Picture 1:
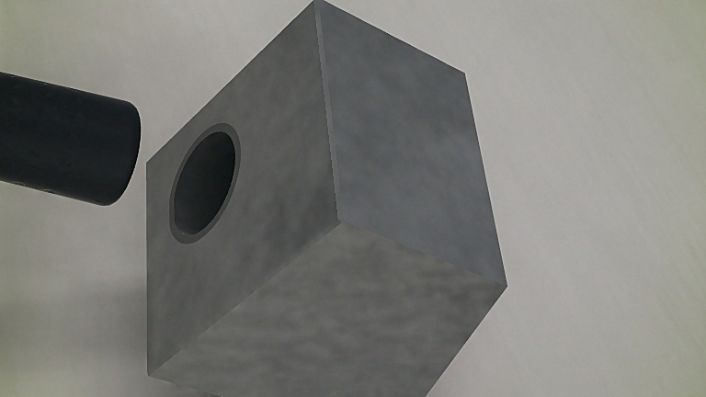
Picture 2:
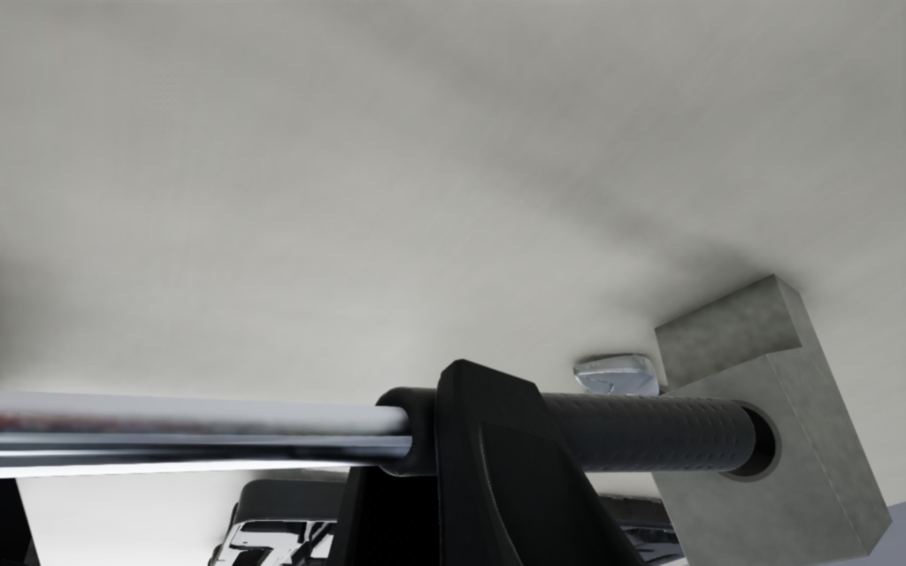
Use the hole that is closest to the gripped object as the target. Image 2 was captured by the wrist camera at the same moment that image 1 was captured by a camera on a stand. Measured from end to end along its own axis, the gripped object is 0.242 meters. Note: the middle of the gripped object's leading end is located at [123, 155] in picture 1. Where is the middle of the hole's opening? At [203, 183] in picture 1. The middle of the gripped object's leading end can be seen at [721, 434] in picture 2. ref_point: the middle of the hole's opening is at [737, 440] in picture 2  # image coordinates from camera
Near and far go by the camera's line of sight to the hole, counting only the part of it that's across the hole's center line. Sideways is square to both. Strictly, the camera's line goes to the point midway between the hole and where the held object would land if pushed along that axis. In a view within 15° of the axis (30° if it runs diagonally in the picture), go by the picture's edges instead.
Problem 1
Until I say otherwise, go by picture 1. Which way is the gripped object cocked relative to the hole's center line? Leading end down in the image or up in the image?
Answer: up

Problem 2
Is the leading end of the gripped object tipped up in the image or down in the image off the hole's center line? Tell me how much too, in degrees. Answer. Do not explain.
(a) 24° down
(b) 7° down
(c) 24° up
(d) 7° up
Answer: d

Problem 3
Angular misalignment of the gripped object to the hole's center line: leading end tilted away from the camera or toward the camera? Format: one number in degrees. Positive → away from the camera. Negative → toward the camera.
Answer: -6

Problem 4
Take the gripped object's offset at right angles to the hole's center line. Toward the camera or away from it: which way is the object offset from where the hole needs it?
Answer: Away

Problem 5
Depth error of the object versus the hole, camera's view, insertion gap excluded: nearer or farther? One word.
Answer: farther
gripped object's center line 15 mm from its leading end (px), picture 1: [54, 139]
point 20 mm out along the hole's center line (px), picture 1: [121, 151]
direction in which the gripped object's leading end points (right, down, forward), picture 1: [0.86, 0.21, 0.46]
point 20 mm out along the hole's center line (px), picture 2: [715, 450]
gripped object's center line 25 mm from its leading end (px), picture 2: [681, 433]
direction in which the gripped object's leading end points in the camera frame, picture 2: [0.73, 0.16, 0.66]
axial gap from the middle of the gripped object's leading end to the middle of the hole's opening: 17 mm
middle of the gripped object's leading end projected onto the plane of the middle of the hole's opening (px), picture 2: [740, 426]
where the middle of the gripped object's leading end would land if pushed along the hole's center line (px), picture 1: [192, 182]

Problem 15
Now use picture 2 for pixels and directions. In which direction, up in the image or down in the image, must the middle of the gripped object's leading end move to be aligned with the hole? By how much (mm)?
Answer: down, 4 mm

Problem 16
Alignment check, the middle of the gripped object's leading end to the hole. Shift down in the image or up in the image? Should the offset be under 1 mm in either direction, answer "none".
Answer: down
